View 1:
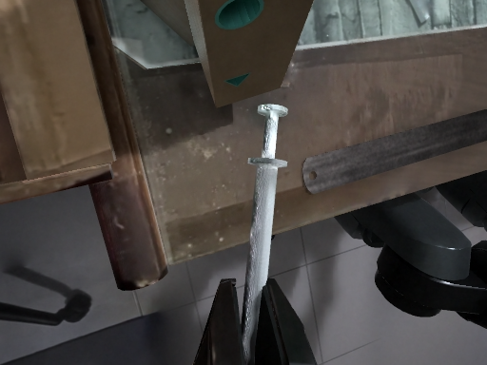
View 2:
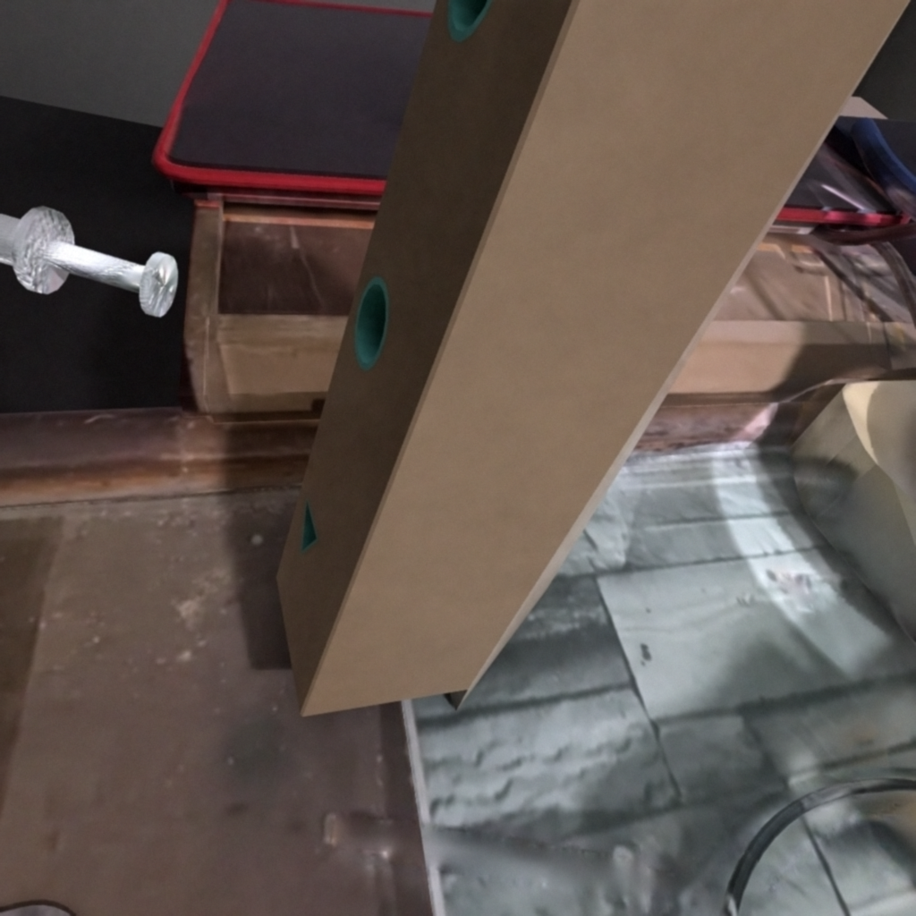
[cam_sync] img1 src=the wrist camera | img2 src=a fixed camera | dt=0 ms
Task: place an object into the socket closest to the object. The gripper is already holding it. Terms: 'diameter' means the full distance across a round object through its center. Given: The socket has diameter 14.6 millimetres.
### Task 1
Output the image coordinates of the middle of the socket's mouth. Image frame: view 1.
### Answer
(239, 13)

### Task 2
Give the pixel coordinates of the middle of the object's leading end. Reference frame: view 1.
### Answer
(272, 108)

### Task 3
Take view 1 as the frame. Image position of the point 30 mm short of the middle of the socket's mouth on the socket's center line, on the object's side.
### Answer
(267, 94)

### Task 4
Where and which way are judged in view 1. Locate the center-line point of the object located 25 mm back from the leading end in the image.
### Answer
(265, 183)

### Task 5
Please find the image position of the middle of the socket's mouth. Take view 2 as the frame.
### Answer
(370, 323)

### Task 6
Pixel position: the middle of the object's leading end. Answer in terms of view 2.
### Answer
(164, 286)

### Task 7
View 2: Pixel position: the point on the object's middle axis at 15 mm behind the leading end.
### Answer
(65, 257)

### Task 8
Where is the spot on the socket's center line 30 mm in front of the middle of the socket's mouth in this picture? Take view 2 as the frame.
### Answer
(197, 292)

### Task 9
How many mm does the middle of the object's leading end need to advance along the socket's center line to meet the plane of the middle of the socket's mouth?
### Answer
34.8 mm

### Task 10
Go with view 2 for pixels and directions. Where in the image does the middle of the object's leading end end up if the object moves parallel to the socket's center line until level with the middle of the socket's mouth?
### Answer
(370, 324)

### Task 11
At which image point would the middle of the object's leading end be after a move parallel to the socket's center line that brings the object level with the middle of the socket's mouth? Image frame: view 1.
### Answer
(239, 13)

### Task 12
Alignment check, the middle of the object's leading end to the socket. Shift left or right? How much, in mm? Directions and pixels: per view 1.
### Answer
0.0 mm

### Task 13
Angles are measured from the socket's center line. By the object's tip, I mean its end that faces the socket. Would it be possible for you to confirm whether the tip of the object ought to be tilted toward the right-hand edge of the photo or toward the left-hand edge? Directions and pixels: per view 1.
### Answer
It ought to be tilted toward the left-hand edge.

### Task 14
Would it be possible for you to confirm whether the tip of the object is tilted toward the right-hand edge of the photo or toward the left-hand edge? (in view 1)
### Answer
It is tilted toward the right-hand edge.

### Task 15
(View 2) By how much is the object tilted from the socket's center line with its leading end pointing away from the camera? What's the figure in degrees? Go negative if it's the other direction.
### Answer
-23.5
